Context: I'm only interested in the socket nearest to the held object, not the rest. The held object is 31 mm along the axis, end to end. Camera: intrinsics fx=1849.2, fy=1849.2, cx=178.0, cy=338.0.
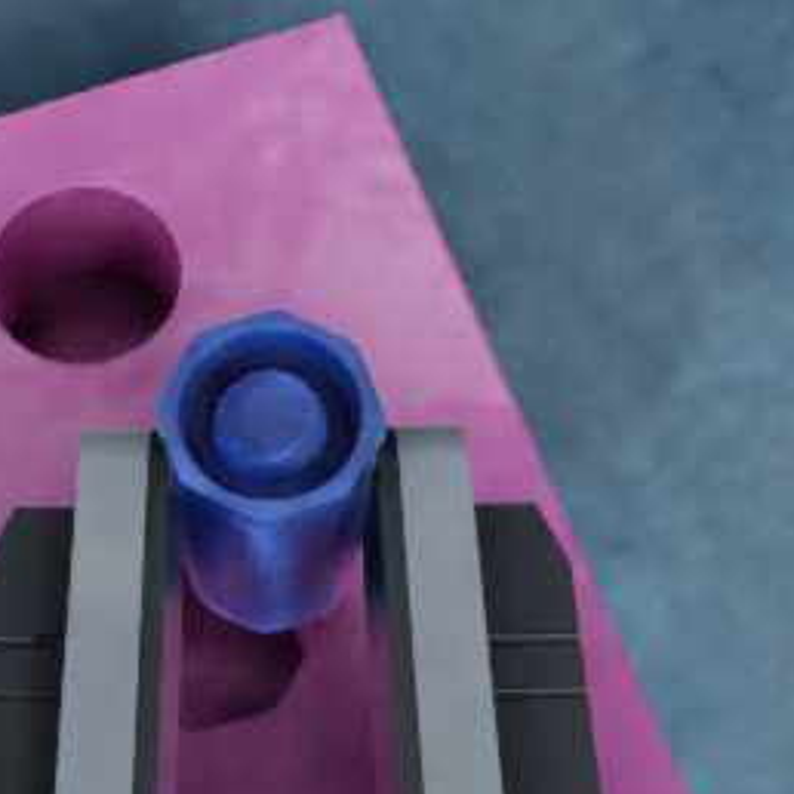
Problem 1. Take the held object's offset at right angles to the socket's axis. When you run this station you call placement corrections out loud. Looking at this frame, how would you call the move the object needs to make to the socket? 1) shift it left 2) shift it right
1
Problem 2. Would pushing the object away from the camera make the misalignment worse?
Yes
